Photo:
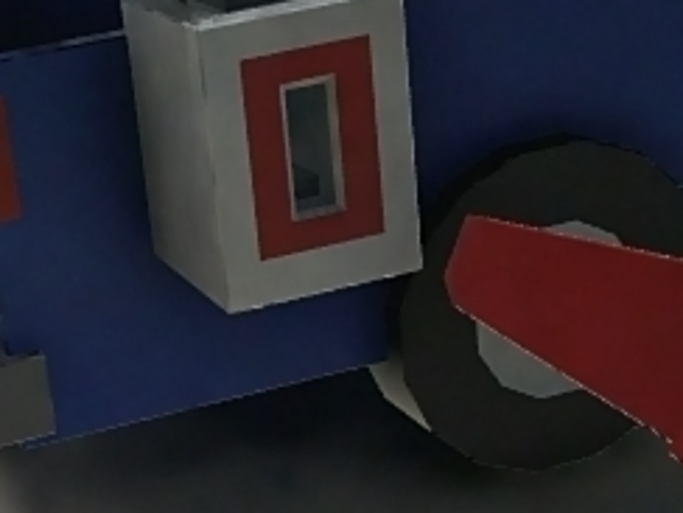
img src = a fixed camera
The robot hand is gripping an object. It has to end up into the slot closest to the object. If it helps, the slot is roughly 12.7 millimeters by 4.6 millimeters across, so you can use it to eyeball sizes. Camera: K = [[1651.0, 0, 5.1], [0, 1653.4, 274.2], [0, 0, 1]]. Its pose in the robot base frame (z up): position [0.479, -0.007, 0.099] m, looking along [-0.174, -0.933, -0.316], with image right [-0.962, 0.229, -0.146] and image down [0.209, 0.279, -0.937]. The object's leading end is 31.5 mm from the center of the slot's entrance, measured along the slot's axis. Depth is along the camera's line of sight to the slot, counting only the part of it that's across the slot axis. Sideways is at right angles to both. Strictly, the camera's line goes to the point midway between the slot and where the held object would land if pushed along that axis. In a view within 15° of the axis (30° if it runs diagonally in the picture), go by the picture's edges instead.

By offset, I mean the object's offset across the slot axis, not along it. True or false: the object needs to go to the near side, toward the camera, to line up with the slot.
True
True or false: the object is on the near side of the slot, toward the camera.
False
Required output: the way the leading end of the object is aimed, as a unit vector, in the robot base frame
[-0.01, -1.00, 0.00]
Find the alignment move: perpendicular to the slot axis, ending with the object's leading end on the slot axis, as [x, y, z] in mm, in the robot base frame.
[-0.4, 0.0, 1.9]
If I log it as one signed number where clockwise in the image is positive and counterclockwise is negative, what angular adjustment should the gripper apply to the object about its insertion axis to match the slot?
-26°
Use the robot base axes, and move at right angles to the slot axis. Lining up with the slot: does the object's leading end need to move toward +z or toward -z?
+z
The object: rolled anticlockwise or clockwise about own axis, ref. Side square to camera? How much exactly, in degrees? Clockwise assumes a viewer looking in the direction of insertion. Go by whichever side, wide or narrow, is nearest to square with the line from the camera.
Anticlockwise, 12 degrees
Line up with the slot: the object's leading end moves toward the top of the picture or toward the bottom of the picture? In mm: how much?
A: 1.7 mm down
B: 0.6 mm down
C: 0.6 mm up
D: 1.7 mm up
D
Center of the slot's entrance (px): [314, 148]
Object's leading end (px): [463, 249]
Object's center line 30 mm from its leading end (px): [679, 369]
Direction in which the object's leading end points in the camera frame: [-0.22, -0.28, 0.93]
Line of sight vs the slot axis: 27 degrees
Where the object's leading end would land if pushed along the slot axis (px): [312, 167]
